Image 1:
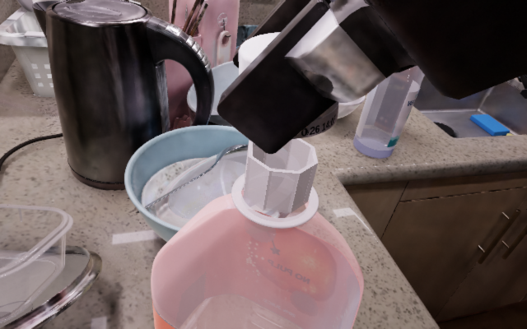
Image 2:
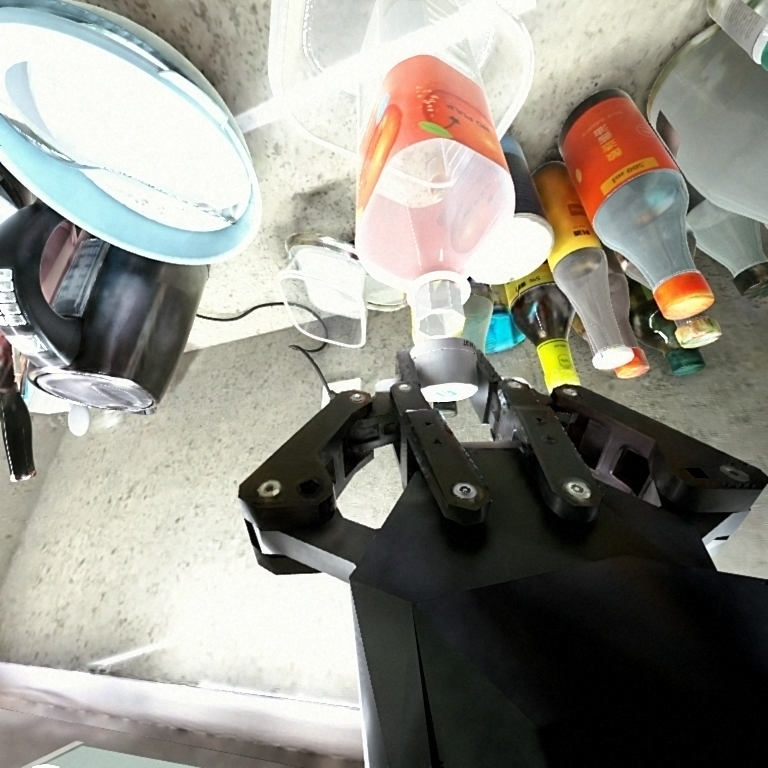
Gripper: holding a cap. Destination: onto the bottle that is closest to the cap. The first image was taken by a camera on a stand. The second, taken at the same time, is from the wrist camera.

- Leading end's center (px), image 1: (288, 113)
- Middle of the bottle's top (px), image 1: (282, 151)
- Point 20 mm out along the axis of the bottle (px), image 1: (292, 99)
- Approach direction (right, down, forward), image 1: [-0.13, 0.80, 0.59]
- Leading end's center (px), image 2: (442, 350)
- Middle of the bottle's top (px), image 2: (439, 324)
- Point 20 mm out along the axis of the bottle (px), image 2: (443, 359)
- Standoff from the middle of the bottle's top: 15.0 mm
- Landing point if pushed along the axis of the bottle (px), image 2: (439, 325)
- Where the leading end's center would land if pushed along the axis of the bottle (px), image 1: (281, 151)
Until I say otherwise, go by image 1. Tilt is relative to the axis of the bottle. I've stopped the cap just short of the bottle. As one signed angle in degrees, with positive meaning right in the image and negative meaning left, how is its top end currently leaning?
-8.2°
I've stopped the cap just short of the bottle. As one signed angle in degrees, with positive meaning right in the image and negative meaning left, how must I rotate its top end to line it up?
8.2°
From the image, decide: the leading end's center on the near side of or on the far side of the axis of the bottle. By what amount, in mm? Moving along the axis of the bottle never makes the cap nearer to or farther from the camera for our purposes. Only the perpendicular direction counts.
0.2 mm to the near side
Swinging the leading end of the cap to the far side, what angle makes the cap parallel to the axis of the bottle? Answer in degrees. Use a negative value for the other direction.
-1.7
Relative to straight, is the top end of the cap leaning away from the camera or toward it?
It leans 1.7 degrees toward the camera.
